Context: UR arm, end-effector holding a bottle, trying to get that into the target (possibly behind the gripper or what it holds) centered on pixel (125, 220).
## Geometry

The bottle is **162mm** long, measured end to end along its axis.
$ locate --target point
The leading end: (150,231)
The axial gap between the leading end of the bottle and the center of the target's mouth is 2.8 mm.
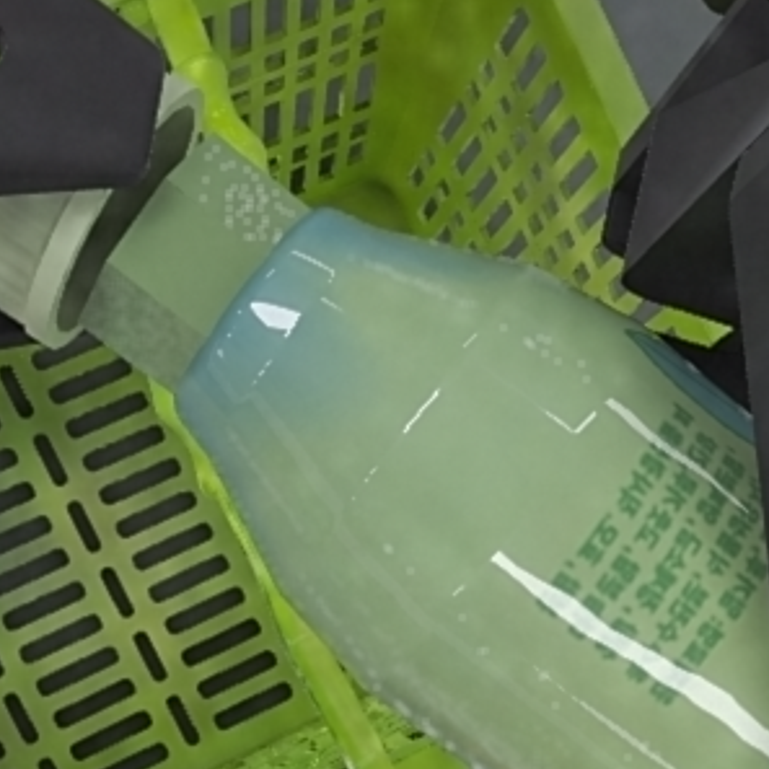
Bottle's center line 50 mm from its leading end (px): (511,517)
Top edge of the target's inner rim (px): (192,105)
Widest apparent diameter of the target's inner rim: 263 px
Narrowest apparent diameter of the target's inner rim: 49 px
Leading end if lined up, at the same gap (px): (147,235)
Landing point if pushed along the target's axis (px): (127,216)
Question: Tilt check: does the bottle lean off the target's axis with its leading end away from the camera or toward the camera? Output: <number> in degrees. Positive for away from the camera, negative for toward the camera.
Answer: -1
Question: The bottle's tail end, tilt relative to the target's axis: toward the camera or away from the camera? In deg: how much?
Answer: Away, 1°
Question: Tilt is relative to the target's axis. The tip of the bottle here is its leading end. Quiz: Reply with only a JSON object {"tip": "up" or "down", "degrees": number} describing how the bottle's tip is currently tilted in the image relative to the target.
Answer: {"tip": "up", "degrees": 5}
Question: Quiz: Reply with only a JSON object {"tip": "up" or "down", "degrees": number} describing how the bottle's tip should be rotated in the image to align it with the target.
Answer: {"tip": "down", "degrees": 5}
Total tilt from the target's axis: 5°
